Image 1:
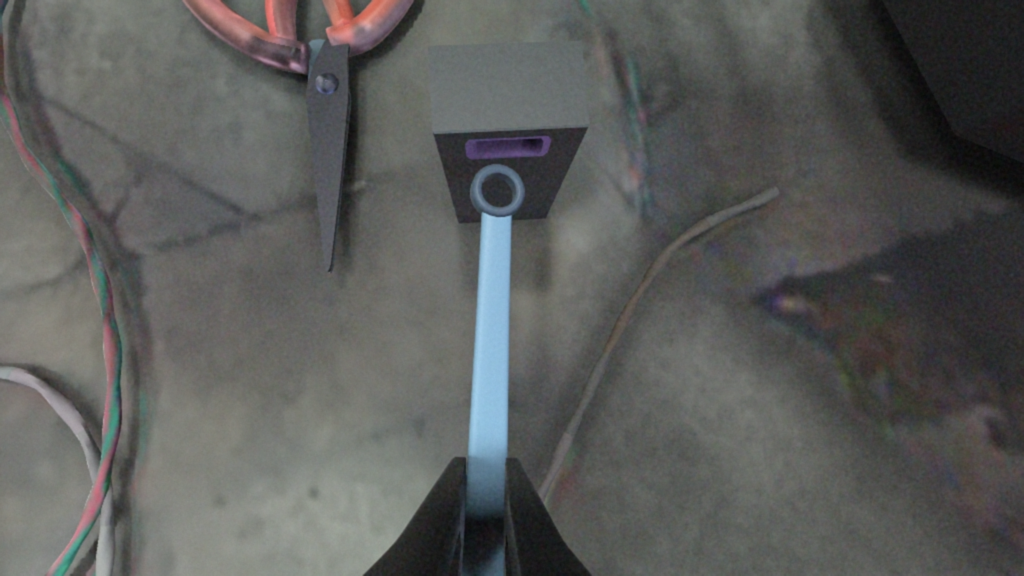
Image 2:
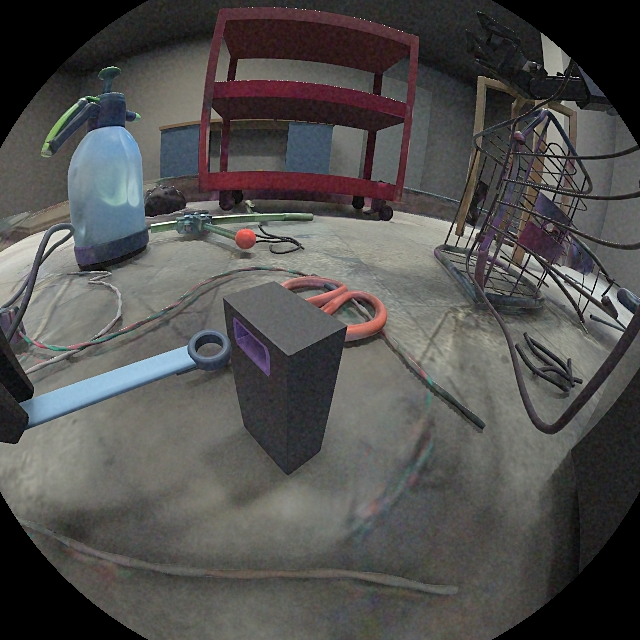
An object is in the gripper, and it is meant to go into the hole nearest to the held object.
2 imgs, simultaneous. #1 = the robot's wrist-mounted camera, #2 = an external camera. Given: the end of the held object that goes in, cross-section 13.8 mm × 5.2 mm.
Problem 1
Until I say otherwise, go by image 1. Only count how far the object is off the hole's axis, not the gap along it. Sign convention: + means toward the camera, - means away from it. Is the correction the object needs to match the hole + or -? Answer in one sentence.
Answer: The correction is -.
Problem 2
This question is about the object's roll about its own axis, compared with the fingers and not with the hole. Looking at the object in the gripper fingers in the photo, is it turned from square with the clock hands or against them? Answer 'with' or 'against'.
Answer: with
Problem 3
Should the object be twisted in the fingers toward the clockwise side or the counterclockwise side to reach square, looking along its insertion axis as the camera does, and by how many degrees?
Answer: the counterclockwise side, 11 degrees
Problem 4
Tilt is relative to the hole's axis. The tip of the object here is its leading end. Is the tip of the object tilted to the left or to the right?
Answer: The tip is tilted to the right.
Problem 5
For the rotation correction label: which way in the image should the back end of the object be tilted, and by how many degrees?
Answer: Right, 6°
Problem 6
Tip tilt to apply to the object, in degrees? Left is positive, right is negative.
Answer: +6°
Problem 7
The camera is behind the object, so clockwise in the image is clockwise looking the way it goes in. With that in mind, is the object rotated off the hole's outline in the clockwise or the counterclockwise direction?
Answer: It's rotated off in the clockwise direction.
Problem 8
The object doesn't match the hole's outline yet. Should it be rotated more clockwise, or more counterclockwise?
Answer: It should be rotated more counterclockwise.
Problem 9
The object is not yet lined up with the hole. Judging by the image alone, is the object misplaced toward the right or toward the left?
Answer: Toward the left
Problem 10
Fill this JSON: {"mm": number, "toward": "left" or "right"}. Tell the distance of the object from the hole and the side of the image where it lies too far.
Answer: {"mm": 2.8, "toward": "left"}
